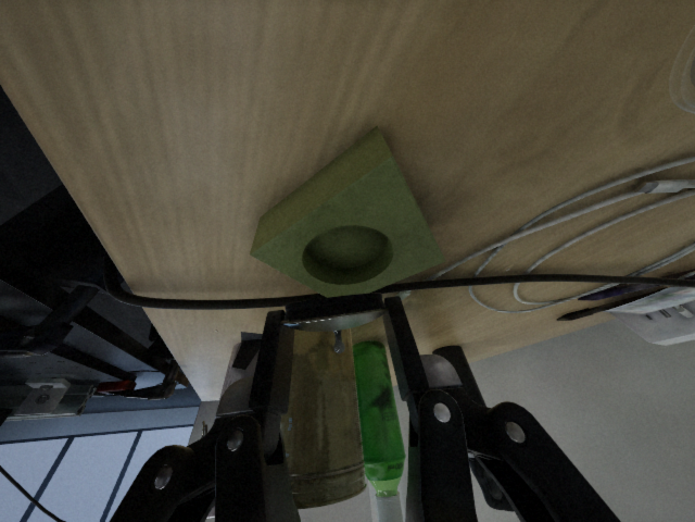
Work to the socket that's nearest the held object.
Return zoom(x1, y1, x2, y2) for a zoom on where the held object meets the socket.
zoom(190, 170, 430, 410)
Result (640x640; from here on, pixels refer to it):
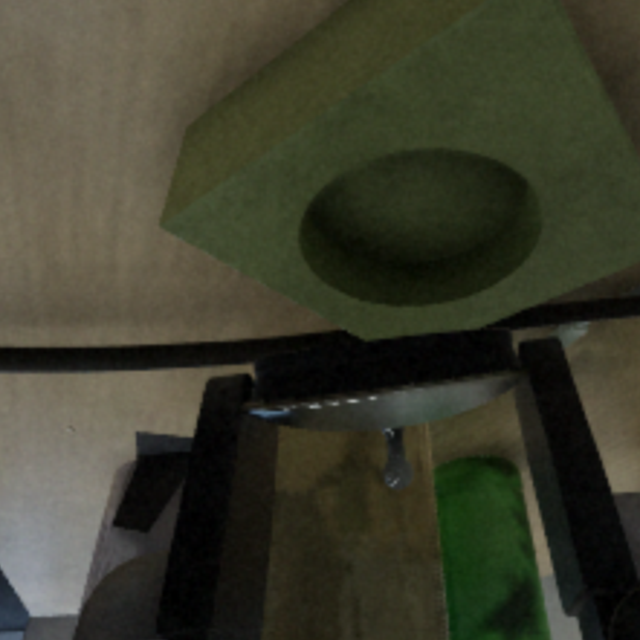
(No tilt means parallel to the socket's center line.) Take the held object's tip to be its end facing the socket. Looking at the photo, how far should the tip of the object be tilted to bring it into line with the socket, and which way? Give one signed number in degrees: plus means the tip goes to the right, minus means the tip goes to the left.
2°
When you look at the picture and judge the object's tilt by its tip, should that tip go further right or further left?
The tip should go further right.
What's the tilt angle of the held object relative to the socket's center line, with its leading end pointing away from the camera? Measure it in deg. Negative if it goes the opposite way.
-26
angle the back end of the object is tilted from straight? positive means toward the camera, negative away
-26°
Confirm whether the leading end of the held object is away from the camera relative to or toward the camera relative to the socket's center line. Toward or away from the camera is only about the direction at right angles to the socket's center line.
Toward
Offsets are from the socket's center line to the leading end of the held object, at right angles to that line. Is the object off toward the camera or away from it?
toward
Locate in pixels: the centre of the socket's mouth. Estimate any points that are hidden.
(422, 241)
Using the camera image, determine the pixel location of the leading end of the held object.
(385, 345)
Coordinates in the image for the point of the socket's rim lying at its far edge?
(425, 305)
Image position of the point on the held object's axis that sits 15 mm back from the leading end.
(394, 431)
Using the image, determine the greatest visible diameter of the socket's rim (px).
244
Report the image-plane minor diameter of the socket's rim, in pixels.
156
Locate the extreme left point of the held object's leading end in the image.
(258, 361)
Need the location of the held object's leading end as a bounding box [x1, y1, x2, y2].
[253, 327, 511, 361]
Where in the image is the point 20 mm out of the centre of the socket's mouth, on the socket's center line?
(431, 316)
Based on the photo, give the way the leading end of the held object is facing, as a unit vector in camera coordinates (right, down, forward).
[-0.12, -0.97, 0.22]
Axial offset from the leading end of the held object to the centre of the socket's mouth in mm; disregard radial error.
29 mm
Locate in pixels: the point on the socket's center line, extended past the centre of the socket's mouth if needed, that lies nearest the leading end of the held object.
(436, 358)
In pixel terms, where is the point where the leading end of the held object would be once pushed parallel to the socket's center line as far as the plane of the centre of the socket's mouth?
(378, 224)
